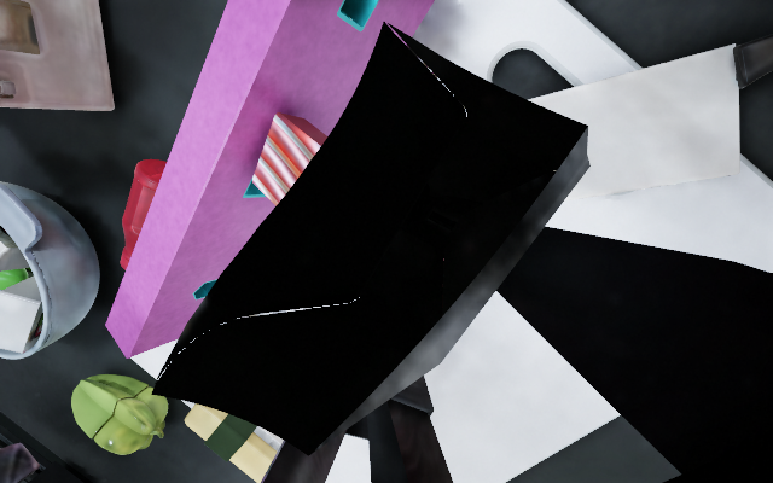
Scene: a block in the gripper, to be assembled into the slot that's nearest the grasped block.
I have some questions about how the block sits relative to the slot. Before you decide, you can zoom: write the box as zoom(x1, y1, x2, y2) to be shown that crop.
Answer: zoom(160, 40, 390, 270)
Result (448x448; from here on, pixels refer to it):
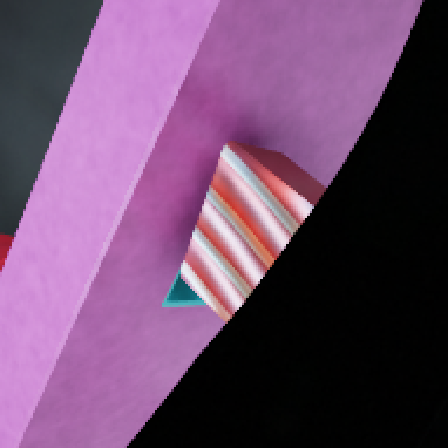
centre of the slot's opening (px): (220, 245)
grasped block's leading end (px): (227, 212)
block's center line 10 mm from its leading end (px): (263, 244)
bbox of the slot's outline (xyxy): [165, 181, 276, 301]
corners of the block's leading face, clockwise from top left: (225, 136), (279, 149), (229, 278), (176, 275)
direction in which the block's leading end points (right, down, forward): [-0.69, -0.60, 0.40]
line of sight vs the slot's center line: 54.8 deg
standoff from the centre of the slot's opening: 2.5 mm
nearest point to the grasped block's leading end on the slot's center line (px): (229, 254)
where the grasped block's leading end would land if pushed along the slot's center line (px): (218, 203)
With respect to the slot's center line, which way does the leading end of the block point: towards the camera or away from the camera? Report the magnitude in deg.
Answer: 8.9 deg away
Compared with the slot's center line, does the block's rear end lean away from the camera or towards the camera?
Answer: towards
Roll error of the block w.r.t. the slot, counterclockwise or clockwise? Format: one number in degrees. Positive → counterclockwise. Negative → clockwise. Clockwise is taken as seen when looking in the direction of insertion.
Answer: +2.0
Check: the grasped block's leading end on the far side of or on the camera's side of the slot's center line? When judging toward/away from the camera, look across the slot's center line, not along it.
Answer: camera's side
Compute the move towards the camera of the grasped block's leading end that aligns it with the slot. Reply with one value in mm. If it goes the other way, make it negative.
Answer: -8.9
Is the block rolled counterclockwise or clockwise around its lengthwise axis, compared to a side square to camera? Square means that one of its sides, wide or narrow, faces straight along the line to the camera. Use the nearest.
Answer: counterclockwise
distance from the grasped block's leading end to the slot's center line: 10.1 mm
